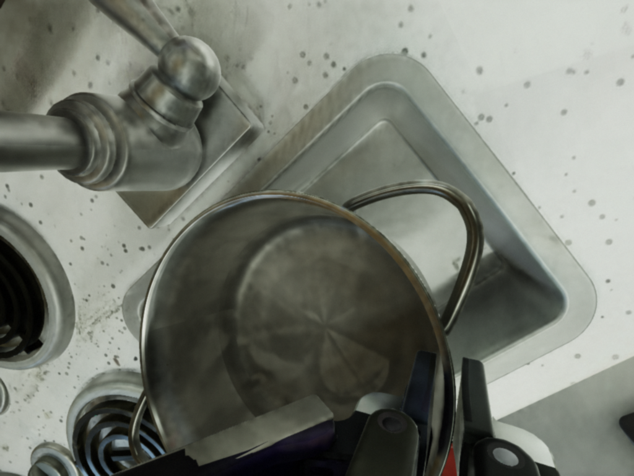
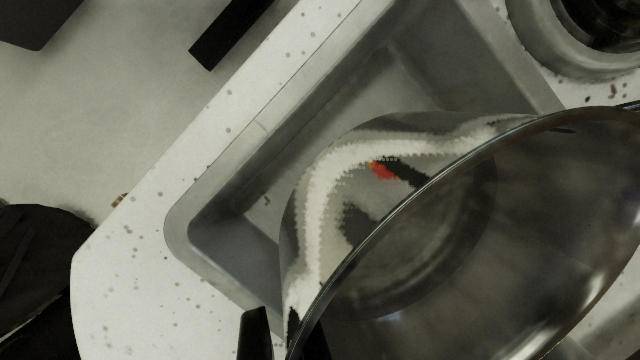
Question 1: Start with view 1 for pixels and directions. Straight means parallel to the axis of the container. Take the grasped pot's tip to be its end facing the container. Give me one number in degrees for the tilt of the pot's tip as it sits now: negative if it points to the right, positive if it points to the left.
-16°
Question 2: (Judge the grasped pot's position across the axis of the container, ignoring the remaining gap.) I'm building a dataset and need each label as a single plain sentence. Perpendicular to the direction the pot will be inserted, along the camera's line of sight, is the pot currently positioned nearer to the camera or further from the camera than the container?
It is positioned nearer to the camera.
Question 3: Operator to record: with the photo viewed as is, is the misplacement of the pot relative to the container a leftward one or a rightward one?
Rightward
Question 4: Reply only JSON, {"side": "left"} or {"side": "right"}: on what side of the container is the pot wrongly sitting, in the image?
{"side": "right"}
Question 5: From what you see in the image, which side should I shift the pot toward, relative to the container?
The left
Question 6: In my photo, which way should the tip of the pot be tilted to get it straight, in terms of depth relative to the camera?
Toward the camera
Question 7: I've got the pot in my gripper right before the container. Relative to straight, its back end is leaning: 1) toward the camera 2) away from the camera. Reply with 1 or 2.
1
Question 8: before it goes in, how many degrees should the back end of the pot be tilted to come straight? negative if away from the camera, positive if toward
-10°
